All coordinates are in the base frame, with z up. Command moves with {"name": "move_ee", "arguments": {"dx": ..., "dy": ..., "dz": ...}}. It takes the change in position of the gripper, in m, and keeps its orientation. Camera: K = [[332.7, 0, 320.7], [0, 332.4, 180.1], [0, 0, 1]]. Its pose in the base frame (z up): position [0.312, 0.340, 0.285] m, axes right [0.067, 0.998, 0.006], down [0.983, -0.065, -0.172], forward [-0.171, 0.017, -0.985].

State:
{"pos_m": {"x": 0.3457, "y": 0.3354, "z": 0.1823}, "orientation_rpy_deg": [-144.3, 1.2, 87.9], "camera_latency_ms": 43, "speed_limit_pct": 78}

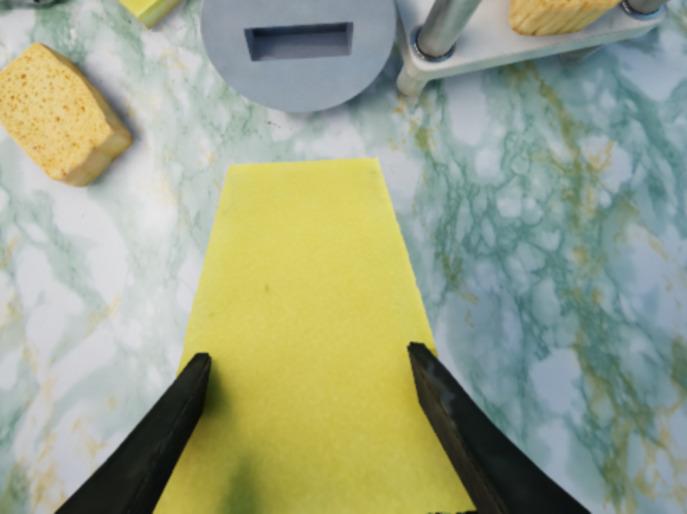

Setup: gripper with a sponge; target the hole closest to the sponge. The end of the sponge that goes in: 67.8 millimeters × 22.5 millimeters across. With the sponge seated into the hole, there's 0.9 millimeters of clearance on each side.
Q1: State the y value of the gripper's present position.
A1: 0.3354
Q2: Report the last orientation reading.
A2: [-144.3, 1.2, 87.9]
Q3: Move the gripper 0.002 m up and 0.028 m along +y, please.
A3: {"name": "move_ee", "arguments": {"dx": 0.0000, "dy": 0.0280, "dz": 0.0020}}
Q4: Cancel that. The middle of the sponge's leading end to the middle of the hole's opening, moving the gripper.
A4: {"name": "move_ee", "arguments": {"dx": -0.0990, "dy": 0.0006, "dz": -0.0458}}
